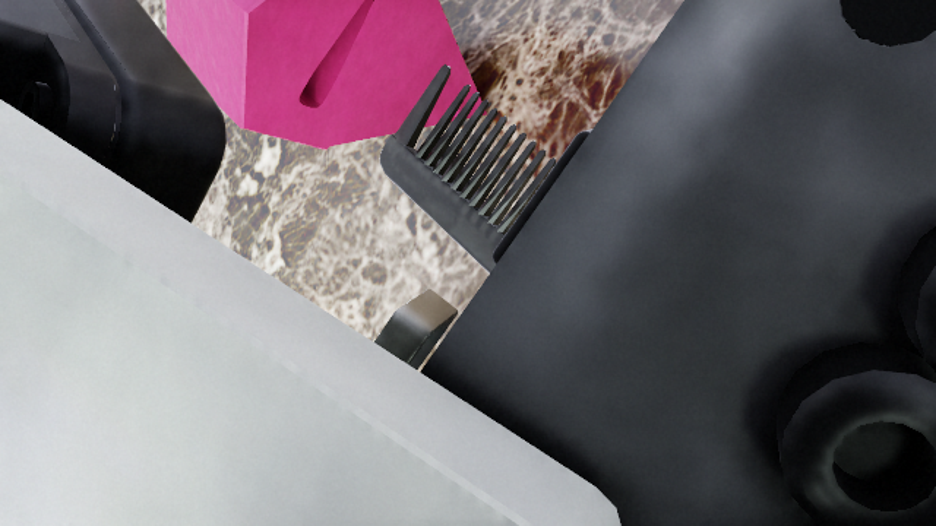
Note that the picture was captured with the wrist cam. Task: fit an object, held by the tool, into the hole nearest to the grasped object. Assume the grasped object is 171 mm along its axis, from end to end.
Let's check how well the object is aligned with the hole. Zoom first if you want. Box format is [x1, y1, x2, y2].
[210, 0, 620, 410]
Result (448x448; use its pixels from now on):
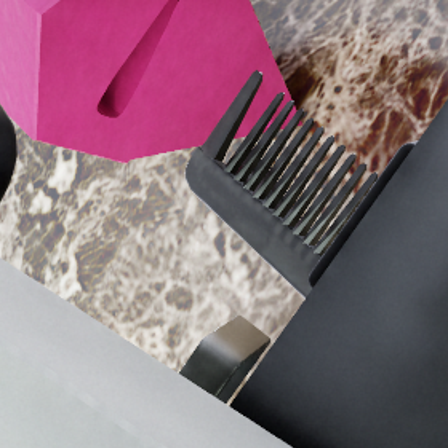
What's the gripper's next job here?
Move the object 4.5 mm away from the viewer. Then guide it straight in.
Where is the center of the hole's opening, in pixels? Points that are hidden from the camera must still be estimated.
(140, 56)
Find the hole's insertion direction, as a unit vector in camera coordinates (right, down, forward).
[-0.66, -0.62, 0.43]
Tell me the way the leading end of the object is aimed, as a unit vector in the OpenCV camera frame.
[-0.66, -0.63, 0.41]
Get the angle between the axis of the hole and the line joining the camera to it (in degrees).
48°
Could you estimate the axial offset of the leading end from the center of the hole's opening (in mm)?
28.9 mm
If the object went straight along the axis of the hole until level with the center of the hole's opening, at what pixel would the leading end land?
(128, 47)
